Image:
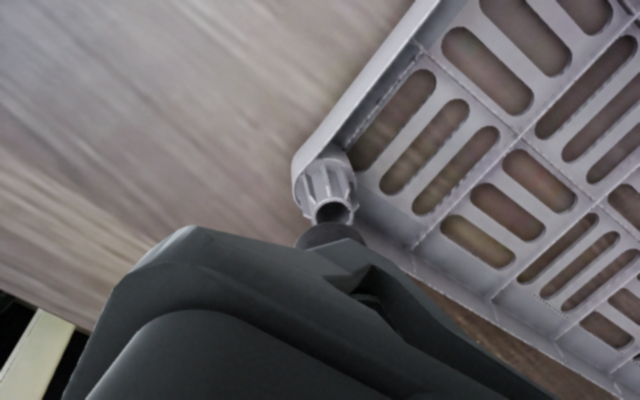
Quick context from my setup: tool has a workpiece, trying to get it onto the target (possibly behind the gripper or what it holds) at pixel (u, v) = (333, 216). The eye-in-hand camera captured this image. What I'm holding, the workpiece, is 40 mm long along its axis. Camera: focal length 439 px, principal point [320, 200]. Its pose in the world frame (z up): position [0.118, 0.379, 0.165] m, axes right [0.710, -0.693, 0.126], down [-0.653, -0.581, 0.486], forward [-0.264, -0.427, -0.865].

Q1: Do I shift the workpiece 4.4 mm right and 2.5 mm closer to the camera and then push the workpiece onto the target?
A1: No. Swing the workpiece's tail end 5 degrees farther from the camera, pivoting on its leading end. Then make that move, and guide it straight on.
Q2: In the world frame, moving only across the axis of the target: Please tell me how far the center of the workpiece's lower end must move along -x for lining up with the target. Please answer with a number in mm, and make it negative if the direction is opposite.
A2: -5.0
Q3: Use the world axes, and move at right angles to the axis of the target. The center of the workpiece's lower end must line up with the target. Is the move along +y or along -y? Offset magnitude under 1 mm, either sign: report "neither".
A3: neither
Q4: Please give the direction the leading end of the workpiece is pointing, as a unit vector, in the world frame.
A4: [-0.05, -0.07, -1.00]
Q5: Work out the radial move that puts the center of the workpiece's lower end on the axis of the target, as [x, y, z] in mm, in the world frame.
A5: [5.0, -0.2, 0.0]
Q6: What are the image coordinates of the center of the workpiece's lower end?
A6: [328, 252]
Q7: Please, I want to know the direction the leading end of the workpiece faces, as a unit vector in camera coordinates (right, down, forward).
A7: [-0.11, -0.41, 0.91]
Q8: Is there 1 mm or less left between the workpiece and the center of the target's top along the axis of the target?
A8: No
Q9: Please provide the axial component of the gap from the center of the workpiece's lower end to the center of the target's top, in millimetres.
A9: 15.0
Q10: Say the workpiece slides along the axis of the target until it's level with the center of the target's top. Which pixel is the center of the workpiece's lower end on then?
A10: [322, 226]
